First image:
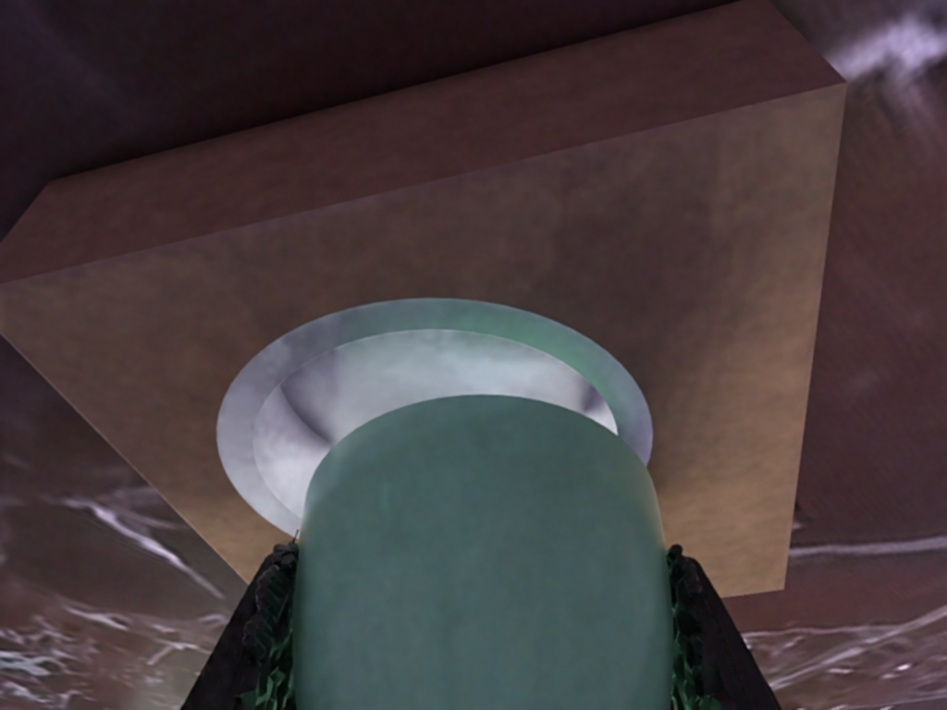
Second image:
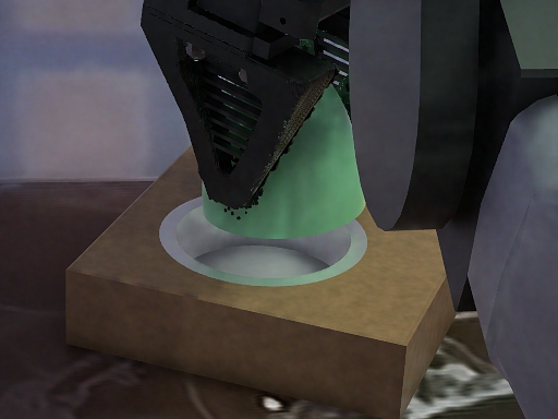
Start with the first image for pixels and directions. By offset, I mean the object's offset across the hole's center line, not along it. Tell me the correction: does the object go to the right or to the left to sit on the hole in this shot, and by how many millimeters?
To the left, 7.6 millimeters
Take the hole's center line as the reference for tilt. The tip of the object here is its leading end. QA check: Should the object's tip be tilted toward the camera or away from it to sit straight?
The tip should be tilted 6° toward the camera.
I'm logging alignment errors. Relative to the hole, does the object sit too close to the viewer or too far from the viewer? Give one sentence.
It sits too far from the viewer.
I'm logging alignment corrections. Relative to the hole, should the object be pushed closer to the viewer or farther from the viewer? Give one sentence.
It should be pushed closer to the viewer.
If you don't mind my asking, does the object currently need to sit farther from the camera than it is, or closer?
closer
